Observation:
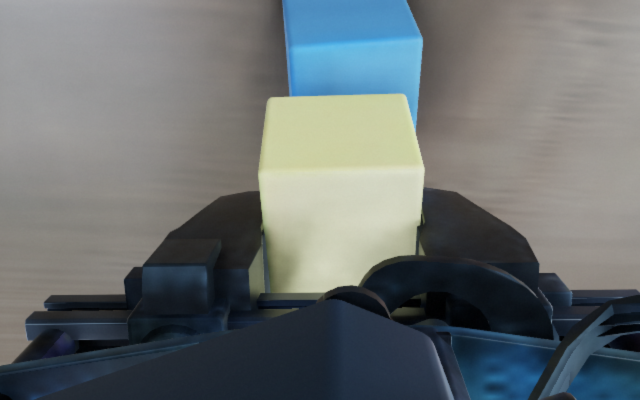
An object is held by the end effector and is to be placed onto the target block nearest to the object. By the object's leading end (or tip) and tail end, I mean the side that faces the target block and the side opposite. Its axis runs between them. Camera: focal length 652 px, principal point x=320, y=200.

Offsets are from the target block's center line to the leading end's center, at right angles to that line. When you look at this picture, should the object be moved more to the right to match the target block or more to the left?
right

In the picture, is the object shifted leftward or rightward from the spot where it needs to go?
It's shifted leftward.

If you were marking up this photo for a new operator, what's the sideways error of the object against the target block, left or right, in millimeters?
Left, 7.0 mm

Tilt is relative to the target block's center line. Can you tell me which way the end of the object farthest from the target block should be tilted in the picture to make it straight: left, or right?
Right

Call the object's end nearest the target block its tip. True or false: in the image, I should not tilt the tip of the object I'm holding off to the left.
False

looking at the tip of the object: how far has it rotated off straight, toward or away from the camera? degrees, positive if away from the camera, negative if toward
+7°

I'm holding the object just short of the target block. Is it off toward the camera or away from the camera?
It's off away from the camera.

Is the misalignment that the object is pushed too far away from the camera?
Yes

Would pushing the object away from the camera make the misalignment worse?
Yes
